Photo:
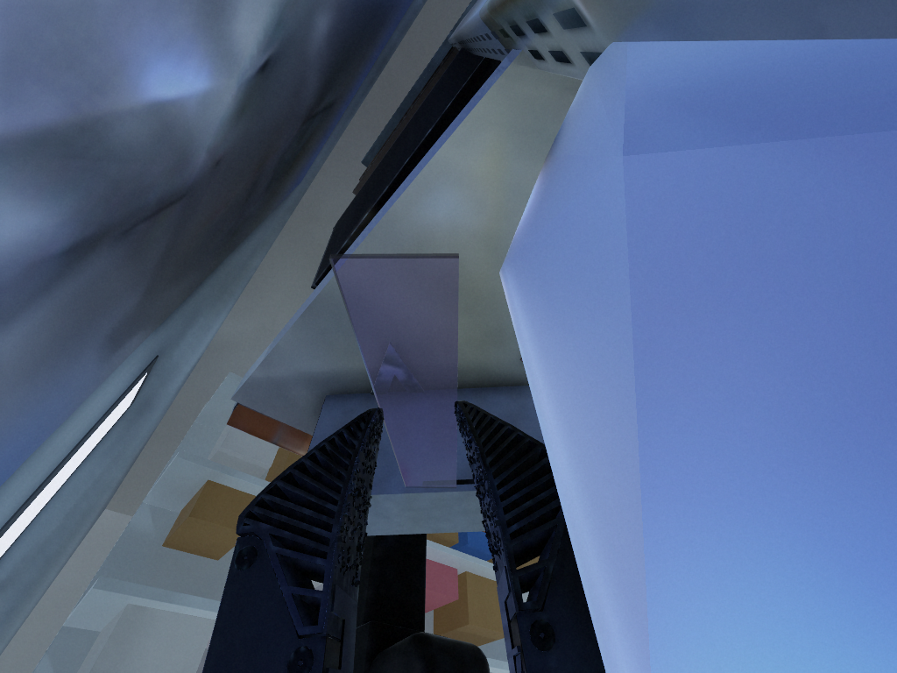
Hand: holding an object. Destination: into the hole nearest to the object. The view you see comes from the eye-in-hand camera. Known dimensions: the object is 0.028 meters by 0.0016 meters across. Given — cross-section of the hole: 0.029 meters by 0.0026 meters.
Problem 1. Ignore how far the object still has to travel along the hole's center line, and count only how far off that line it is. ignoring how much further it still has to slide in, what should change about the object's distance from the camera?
make it farther
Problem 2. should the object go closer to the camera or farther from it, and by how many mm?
farther from the camera, 2.5 mm
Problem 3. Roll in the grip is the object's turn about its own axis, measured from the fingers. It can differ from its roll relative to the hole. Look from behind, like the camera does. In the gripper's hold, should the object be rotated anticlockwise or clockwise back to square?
It should be rotated anticlockwise by 6 degrees.
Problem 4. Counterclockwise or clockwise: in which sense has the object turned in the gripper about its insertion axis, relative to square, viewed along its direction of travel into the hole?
Clockwise
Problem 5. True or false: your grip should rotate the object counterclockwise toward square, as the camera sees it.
True
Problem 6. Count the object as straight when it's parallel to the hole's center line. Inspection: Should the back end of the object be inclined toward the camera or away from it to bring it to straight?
The back end should be inclined 13° away from the camera.
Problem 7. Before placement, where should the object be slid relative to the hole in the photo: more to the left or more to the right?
It should be slid more to the right.
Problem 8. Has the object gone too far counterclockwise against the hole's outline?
No
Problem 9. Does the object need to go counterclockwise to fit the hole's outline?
Yes
